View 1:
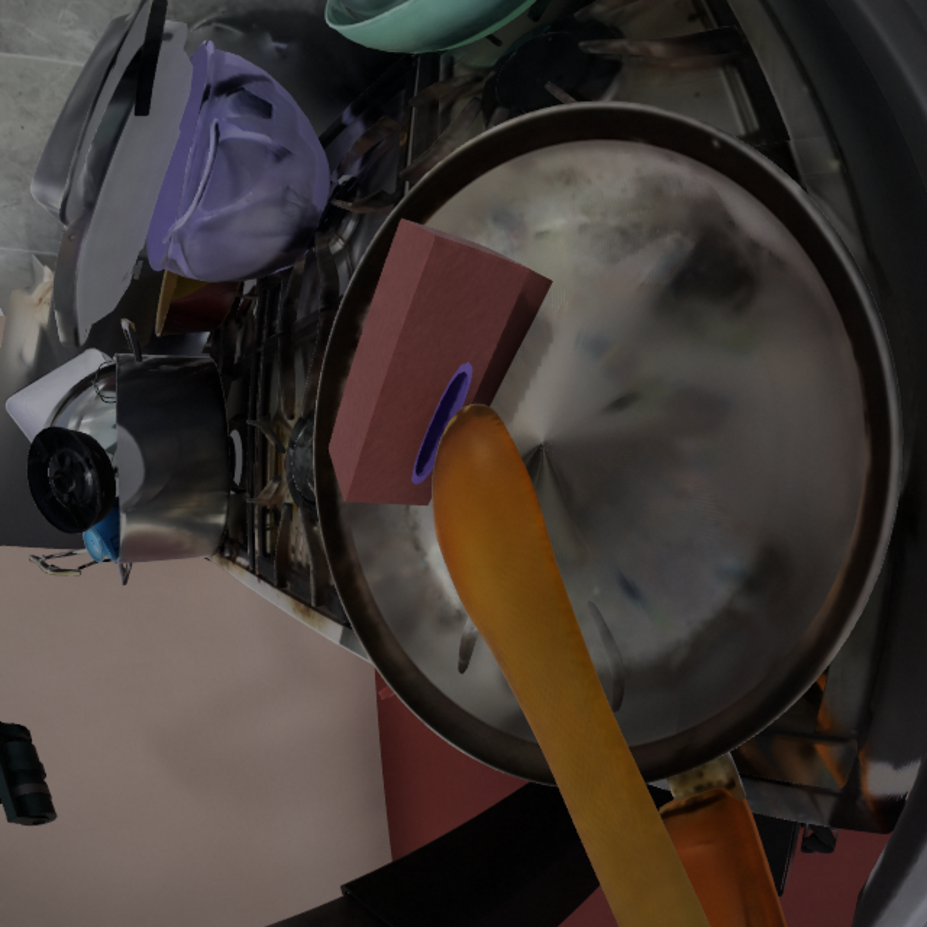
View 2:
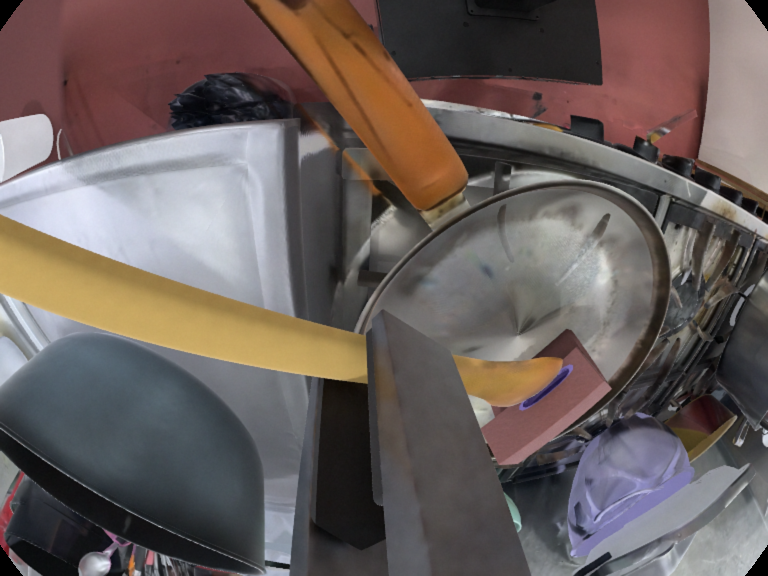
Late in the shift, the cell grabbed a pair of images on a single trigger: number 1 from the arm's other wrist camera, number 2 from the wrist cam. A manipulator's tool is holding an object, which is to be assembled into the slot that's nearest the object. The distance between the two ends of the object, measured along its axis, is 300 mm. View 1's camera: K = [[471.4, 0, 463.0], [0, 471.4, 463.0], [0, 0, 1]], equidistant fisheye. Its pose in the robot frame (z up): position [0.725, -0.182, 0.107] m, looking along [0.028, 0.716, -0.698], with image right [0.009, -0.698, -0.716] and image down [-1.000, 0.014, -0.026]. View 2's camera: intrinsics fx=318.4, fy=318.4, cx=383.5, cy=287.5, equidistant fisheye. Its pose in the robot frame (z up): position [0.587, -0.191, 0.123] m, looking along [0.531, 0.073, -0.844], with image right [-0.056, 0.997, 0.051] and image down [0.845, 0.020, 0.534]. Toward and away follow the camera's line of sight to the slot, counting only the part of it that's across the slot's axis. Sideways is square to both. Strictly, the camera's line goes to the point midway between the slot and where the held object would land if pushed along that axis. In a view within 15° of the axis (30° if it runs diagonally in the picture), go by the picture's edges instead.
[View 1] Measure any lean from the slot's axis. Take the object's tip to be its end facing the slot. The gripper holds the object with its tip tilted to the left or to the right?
The tip is tilted to the right.
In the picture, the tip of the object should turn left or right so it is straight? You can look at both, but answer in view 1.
left
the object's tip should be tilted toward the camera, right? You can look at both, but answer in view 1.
yes
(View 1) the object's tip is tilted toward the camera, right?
no
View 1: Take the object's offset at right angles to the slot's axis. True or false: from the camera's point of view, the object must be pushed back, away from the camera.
False
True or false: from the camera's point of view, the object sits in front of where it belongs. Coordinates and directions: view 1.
False
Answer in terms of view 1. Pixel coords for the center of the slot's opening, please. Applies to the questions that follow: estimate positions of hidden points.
(440, 427)
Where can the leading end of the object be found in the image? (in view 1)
(445, 436)
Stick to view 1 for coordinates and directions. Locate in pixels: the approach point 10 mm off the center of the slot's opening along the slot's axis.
(451, 443)
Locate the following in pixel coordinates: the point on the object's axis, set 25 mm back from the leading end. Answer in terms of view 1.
(463, 478)
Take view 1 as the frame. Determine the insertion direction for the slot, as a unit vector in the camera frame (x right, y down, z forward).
[-0.38, -0.58, 0.72]
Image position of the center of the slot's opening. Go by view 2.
(545, 388)
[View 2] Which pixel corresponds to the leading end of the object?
(545, 384)
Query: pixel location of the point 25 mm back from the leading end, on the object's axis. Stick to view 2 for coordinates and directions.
(535, 383)
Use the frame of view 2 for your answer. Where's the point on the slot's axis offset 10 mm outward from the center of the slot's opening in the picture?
(541, 385)
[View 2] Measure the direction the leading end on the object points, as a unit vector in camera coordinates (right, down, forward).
[0.69, 0.29, 0.67]
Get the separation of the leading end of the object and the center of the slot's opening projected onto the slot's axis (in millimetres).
3
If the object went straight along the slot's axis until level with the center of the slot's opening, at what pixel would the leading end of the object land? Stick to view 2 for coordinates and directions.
(546, 385)
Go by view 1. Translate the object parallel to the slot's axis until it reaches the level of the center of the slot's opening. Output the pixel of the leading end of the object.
(441, 431)
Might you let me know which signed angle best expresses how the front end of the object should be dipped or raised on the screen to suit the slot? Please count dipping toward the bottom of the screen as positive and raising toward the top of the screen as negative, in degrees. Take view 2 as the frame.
+6°
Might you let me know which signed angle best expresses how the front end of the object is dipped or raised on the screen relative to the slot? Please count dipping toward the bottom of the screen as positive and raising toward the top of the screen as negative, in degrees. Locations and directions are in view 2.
-6°
